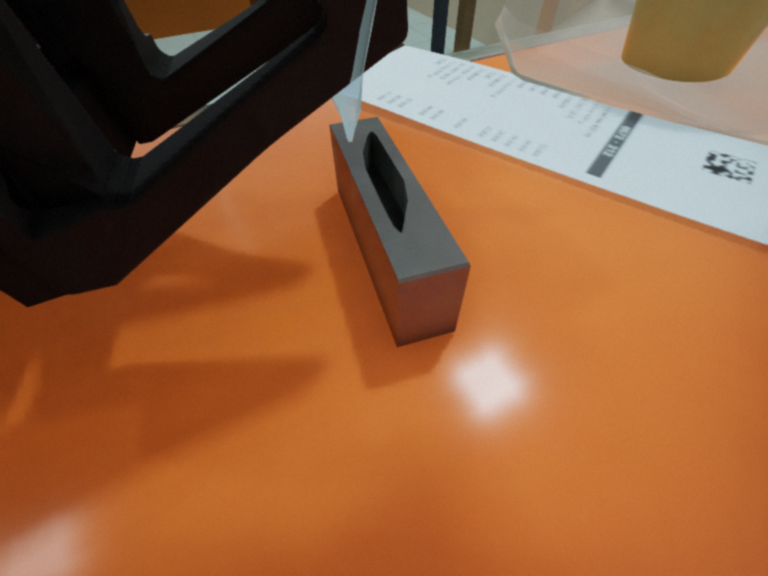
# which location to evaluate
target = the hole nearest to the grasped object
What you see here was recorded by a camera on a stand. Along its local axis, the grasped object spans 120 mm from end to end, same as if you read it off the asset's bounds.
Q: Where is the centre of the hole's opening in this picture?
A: [384, 174]
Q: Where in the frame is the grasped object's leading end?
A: [337, 95]
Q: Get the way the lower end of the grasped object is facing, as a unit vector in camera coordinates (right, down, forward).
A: [-0.20, 0.65, 0.73]
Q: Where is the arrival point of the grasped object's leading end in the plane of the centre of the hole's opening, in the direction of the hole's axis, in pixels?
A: [345, 174]
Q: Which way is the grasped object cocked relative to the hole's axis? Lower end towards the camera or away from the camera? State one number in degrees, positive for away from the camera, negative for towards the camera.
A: -1
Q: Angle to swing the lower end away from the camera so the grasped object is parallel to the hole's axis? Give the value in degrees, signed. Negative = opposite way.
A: 1
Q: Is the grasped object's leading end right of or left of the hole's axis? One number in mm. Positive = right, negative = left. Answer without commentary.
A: -11.3
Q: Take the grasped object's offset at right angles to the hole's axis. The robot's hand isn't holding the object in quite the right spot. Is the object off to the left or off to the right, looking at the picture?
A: It's off to the left.
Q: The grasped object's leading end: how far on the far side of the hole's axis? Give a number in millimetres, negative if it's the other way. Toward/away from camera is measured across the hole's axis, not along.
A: 1.1
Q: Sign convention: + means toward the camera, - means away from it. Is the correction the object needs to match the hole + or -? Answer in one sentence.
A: The correction is +.
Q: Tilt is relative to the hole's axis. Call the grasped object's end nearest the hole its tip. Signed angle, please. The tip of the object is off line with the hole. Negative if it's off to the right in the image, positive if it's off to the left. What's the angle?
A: 12°
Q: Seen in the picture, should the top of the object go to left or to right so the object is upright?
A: left
